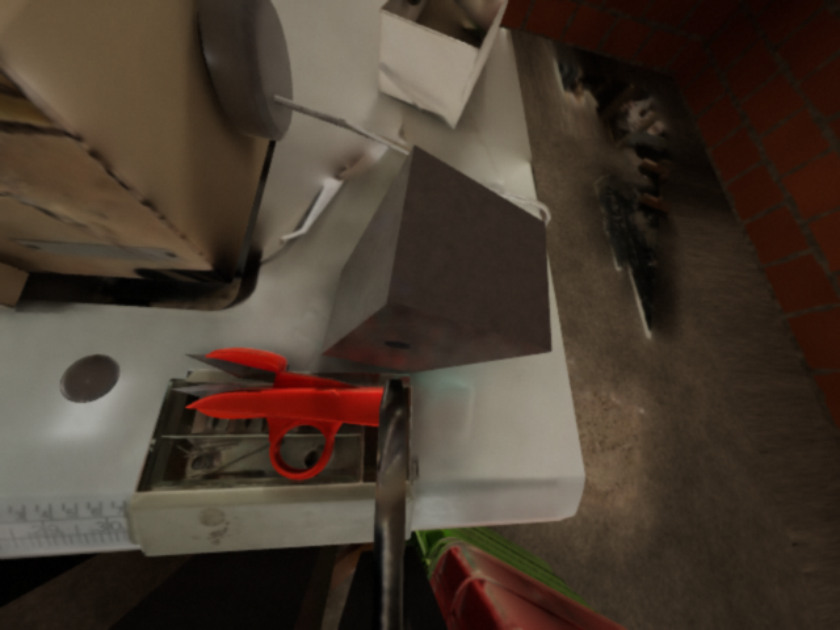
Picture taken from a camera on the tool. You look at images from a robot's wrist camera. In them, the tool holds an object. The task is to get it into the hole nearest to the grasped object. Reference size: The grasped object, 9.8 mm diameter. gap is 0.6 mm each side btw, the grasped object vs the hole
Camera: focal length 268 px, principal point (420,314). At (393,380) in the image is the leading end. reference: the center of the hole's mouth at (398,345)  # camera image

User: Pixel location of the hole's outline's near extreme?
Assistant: (398,341)
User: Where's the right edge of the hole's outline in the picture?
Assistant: (412,347)
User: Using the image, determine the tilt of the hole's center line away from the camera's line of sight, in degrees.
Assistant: 77°
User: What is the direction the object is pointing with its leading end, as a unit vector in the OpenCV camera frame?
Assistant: [-0.01, -0.94, 0.34]
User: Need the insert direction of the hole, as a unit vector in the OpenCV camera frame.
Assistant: [0.12, -0.93, 0.34]
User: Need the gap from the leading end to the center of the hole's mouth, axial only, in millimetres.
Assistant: 13.2 mm
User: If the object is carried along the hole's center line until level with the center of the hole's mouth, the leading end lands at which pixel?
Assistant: (398,346)
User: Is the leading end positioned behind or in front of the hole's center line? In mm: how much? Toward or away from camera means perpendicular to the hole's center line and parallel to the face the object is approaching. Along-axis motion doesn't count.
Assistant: Can't tell exactly from this view: somewhere between 3.0 mm in front and 7.0 mm behind. I'd look again from closer, or from another side.
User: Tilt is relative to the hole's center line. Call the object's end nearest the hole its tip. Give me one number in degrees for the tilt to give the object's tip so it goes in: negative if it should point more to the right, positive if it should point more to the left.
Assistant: -7°
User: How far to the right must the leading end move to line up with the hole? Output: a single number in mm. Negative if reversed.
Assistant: -0.3
